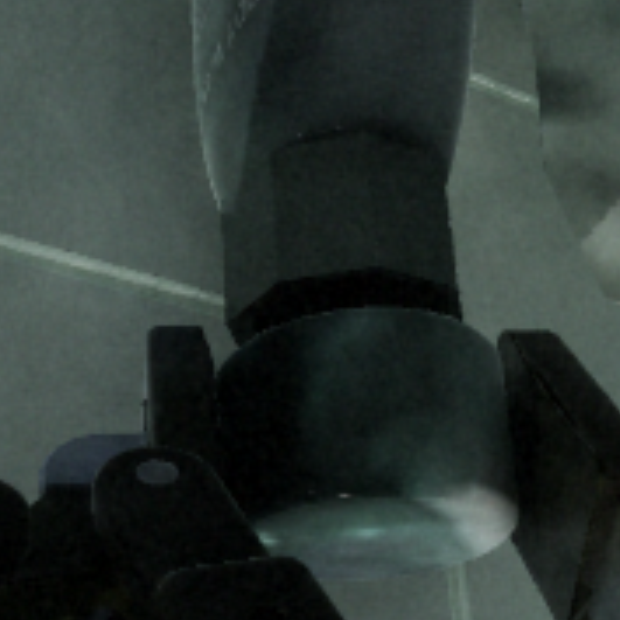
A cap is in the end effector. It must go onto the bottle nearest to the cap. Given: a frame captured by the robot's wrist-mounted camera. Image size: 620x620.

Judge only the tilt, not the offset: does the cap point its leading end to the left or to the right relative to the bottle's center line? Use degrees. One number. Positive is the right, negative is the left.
0
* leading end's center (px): (352, 368)
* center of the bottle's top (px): (347, 328)
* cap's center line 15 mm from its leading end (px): (361, 478)
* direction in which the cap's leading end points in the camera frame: [0.02, -0.92, 0.39]
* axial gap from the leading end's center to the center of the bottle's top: 6.6 mm
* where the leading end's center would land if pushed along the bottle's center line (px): (348, 323)
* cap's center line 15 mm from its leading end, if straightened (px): (362, 477)
